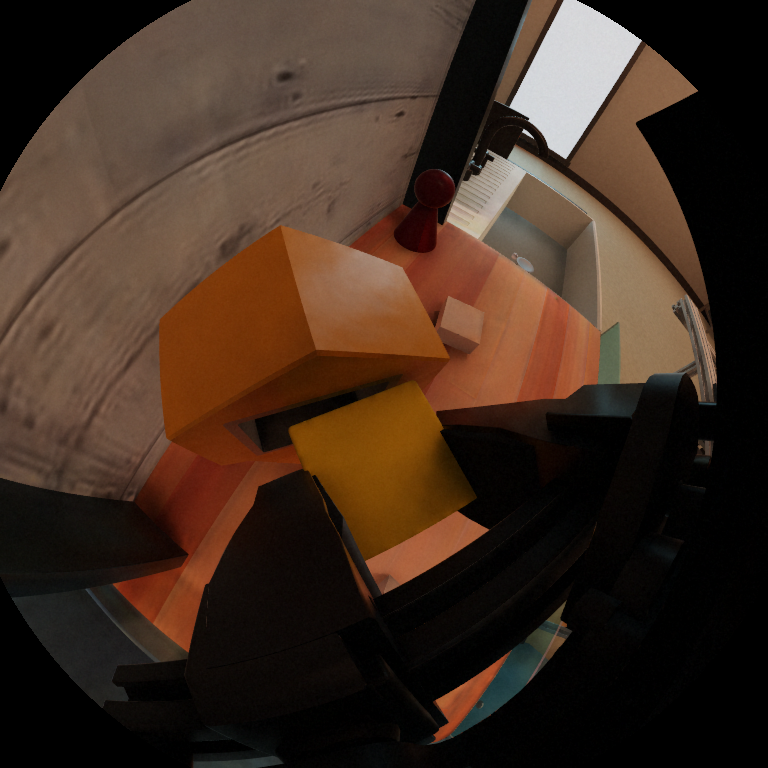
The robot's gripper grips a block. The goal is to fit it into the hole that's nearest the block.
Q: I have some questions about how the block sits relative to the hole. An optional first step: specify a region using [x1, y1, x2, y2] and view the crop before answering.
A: [180, 240, 560, 620]
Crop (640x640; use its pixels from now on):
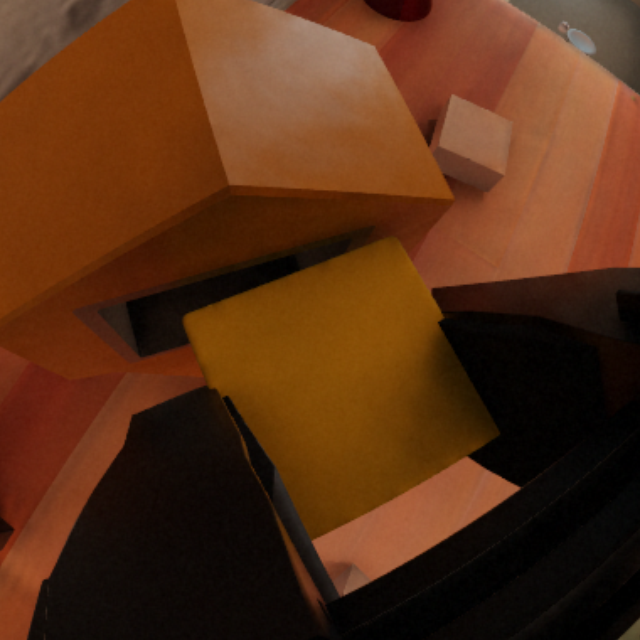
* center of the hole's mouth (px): (228, 308)
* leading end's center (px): (286, 313)
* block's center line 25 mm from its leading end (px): (365, 467)
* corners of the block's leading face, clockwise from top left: (178, 314), (396, 231), (355, 311), (202, 374)
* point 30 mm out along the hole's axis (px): (295, 495)
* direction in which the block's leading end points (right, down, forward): [-0.45, -0.81, 0.37]
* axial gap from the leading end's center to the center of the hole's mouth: 4.3 mm
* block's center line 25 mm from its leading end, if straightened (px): (348, 473)
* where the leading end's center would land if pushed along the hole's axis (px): (277, 286)

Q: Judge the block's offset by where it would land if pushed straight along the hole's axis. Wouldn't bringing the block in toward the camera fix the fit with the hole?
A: No

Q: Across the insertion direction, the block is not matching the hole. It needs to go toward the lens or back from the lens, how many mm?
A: Back from the lens, 3.0 mm.

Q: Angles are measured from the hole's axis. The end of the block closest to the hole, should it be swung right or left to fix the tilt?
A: It should be swung right.

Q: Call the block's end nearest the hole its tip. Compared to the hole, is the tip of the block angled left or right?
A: Left.

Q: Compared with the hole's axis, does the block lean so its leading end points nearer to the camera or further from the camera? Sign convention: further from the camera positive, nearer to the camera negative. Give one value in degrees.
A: 6
